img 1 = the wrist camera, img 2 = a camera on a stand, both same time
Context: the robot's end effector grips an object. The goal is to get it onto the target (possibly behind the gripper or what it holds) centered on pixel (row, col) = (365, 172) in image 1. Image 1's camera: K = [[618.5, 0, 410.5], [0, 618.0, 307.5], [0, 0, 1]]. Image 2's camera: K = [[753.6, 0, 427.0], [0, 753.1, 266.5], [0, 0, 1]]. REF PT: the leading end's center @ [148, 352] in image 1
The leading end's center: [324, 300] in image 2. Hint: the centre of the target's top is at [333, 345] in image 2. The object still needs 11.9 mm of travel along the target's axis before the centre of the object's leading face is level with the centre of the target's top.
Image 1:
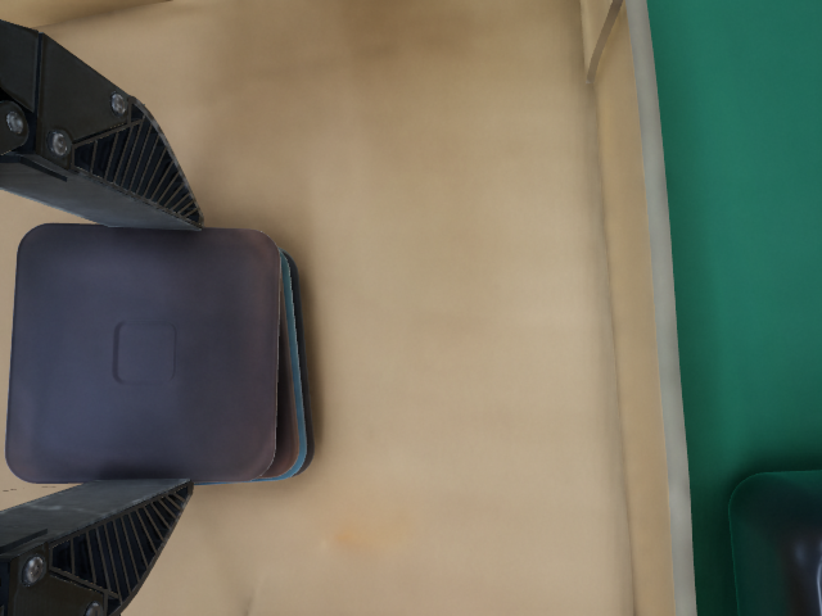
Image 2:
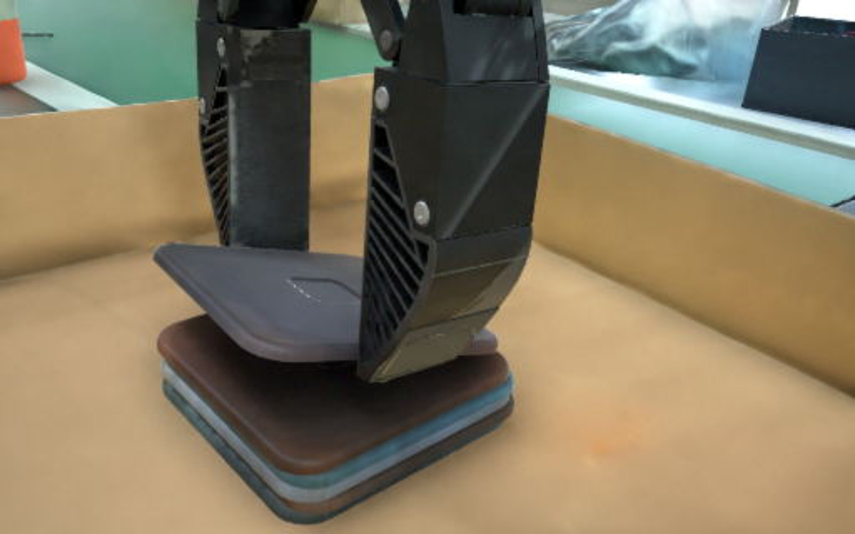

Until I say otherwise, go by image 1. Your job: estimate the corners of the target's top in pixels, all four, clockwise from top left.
[55, 261], [274, 231], [298, 476], [75, 493]
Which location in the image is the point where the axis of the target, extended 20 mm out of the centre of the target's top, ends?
[133, 370]
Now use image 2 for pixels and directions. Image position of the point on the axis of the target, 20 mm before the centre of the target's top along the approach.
[335, 280]
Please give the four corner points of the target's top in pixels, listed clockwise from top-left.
[143, 328], [357, 264], [523, 362], [295, 473]
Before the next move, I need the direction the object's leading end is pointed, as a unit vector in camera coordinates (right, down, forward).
[-0.24, 0.94, 0.23]
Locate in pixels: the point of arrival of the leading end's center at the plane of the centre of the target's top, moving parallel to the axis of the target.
[323, 338]
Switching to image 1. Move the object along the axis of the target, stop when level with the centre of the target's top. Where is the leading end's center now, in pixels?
[170, 350]
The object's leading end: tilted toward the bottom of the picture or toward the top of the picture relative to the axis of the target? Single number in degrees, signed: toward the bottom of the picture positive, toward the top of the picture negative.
+2
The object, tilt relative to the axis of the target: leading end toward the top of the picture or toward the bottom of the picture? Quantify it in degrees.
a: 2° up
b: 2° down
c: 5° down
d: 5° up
b
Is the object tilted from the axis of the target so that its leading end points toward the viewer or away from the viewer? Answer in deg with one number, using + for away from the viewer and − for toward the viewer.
+15
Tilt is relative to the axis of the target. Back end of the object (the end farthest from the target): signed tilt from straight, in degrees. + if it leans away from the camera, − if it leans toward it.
-15°
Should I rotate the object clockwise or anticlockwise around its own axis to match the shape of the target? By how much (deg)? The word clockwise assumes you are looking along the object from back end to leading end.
7° anticlockwise
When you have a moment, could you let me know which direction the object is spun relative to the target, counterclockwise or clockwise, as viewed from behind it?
Clockwise
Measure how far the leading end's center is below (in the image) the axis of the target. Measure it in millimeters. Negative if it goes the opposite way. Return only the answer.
-4.7
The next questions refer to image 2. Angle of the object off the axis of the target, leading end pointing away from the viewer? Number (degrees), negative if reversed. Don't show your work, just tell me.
-11
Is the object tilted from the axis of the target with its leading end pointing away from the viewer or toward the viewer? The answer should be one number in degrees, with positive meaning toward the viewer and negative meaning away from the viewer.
+11
